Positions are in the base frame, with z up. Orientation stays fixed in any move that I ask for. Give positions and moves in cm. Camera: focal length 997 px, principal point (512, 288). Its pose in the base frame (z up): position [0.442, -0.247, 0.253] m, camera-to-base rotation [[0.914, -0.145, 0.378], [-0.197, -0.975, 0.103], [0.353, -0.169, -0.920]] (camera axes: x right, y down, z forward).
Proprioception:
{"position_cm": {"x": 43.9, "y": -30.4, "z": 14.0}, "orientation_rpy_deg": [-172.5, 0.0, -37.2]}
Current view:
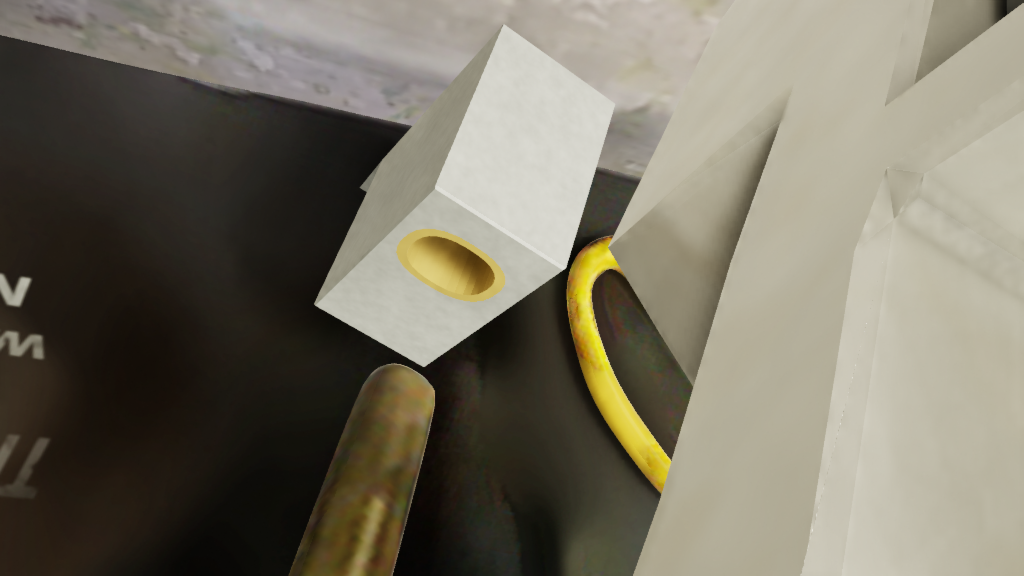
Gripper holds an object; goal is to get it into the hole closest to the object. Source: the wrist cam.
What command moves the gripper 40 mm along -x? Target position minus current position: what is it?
{"x": -4.0, "y": 0.0, "z": 0.0}

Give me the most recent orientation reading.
[-172.5, 0.0, -37.2]

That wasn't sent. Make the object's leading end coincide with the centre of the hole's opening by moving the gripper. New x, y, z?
{"x": 45.5, "y": -28.4, "z": 13.0}
